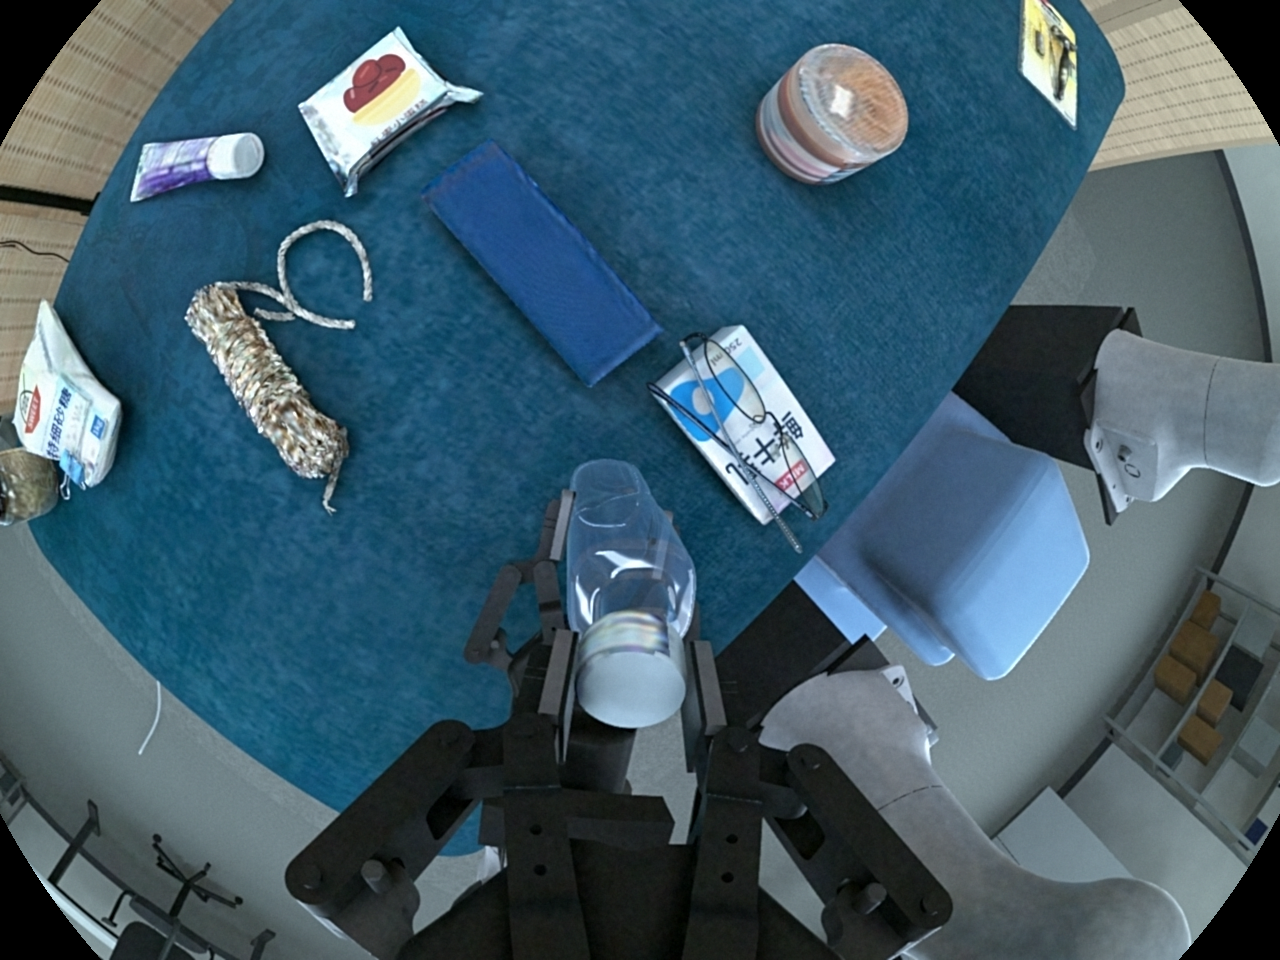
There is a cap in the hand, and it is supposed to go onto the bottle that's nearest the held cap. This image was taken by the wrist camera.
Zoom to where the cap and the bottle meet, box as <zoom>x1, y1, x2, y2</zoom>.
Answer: <zoom>540, 560, 730, 750</zoom>
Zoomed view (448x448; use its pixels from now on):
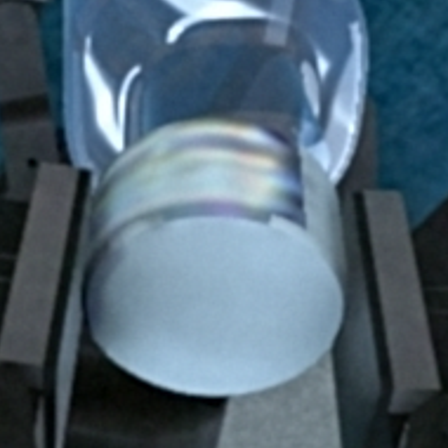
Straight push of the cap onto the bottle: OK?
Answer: Not yet. Swing the cap's rear end 7.8° to the right and 5.5° nearer to the camera, pivoting on its leading end. Shift the cap 4.2 mm to the right. Then push it straight on.
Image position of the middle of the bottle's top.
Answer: [241, 192]
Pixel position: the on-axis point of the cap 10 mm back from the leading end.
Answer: [215, 268]
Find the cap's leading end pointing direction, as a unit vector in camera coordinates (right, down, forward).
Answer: [-0.01, -0.37, 0.93]
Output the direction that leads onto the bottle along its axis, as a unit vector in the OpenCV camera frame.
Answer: [-0.13, -0.26, 0.96]
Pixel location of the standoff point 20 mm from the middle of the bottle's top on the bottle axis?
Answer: [262, 278]
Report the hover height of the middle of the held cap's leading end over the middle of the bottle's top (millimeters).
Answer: 5.6 mm
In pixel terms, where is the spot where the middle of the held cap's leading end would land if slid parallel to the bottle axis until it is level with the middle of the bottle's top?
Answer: [211, 195]
